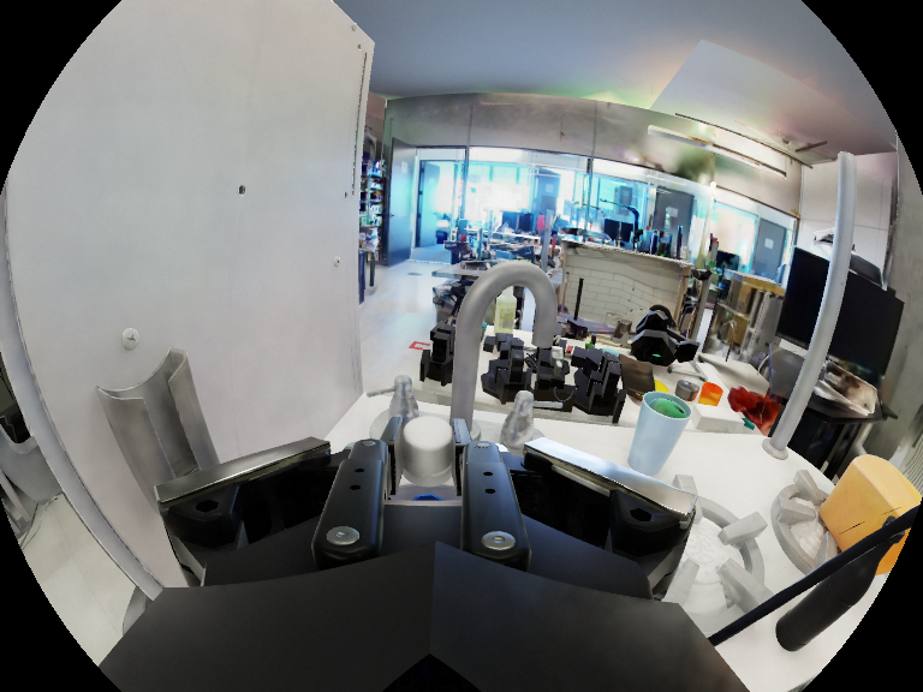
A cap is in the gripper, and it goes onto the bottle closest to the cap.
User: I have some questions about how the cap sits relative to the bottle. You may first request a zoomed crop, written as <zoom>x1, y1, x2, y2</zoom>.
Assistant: <zoom>380, 380, 530, 530</zoom>
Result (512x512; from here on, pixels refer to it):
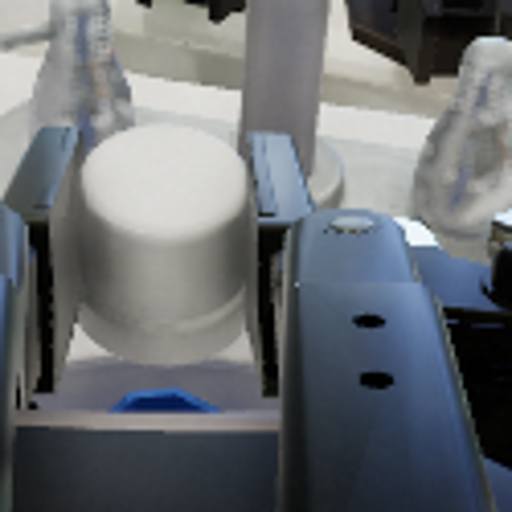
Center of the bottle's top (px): (163, 432)
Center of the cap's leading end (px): (162, 296)
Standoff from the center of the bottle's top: 29 mm
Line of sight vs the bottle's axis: 40.5°
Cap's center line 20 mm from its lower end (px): (164, 192)
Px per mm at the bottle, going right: 6.6
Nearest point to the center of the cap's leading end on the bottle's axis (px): (165, 299)
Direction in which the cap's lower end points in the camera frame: [-0.08, 0.88, 0.47]
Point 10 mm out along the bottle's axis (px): (163, 389)

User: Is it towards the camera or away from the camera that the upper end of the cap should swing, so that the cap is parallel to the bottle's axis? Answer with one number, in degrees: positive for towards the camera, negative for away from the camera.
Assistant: -6.1

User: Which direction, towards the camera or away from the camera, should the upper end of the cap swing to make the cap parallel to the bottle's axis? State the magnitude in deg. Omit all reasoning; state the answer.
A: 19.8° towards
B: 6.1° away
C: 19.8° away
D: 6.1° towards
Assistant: B
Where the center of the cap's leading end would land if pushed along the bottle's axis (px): (161, 429)
